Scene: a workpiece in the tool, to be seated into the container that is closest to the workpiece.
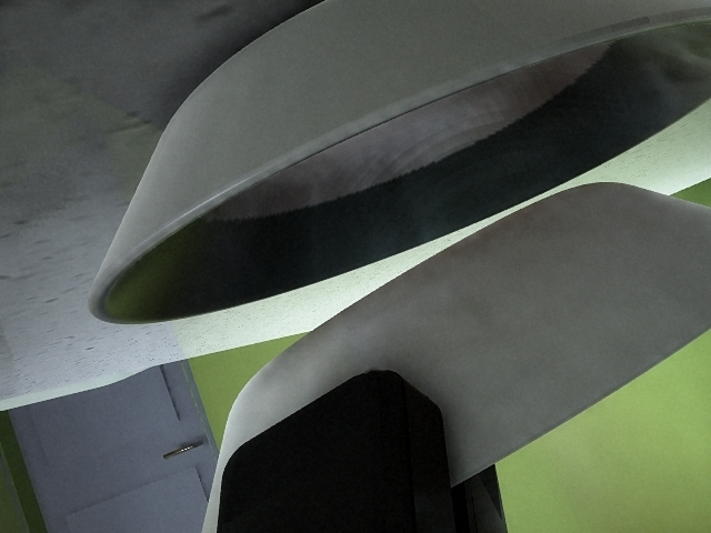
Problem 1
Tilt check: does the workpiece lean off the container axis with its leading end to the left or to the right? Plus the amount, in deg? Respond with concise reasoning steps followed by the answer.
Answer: Leading end at [415, 284]
20 mm back along its center line: [490, 412]
If it were straight, that would be at [470, 421]
The difference has a component of 22.4 px to the right
At about 7.42 px/mm, that's 22.4 / 7.42 = 3.0 mm
Its rear end leans asin(3.0 / 20) = 9° that way, so its leading end points to the left
Final answer: Left, 9 degrees
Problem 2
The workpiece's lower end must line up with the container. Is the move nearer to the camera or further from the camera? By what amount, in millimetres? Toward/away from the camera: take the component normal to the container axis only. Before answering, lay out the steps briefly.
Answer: Leading end at [415, 284], container at [428, 197]
Gap along the axis ≈ 9.8 mm
Pushed straight in, it lands at [389, 219]
Its miss has a component of 6.0 px further from the camera
Scale that way ≈ 1.22 px/mm
Offset = 6.0 / 1.22 = 4.9 mm
Final answer: Nearer, 4.9 mm
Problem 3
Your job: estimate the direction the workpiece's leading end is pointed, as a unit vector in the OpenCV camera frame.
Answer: [-0.50, -0.86, 0.13]
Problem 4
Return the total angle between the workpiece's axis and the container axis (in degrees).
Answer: 9 degrees
